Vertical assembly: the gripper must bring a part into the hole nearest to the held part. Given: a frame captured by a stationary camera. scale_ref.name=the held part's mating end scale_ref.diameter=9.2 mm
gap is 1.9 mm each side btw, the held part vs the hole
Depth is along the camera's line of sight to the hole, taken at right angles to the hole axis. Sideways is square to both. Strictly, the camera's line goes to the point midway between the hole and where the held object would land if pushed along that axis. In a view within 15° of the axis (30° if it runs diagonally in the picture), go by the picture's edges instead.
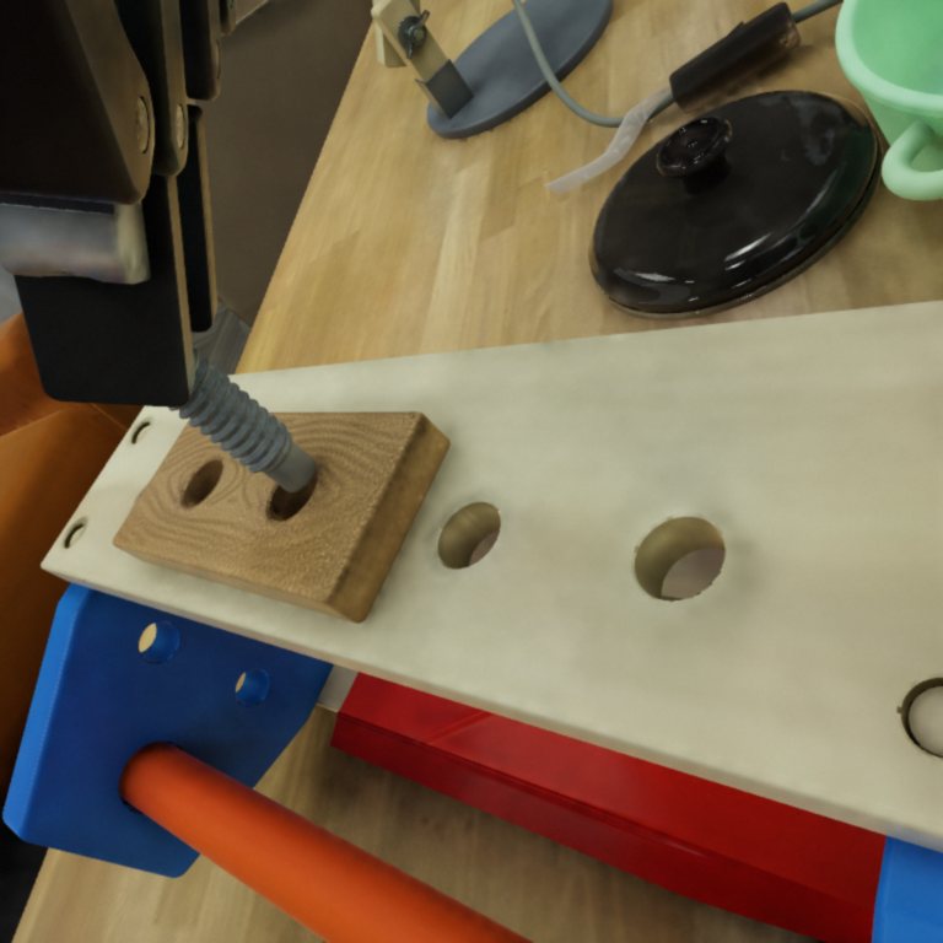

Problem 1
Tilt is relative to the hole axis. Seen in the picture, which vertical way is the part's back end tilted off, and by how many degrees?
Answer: Up, 2°

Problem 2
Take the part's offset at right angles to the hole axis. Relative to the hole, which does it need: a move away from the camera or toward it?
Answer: away

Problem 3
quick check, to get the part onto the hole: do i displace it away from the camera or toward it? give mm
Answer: away from the camera, 1 mm

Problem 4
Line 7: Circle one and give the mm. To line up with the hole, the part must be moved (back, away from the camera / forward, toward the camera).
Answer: Back, away from the camera, 1 mm

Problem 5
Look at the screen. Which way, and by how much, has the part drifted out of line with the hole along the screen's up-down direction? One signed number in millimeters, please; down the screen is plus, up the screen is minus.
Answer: -4 mm

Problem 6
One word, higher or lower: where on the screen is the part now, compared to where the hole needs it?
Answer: higher

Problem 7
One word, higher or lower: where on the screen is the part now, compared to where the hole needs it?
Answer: higher

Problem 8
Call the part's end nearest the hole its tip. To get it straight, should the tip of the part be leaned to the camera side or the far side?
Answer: Lean it 4° to the far side.

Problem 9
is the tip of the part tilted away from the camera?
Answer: no

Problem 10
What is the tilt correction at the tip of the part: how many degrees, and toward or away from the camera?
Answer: 4° away from the camera
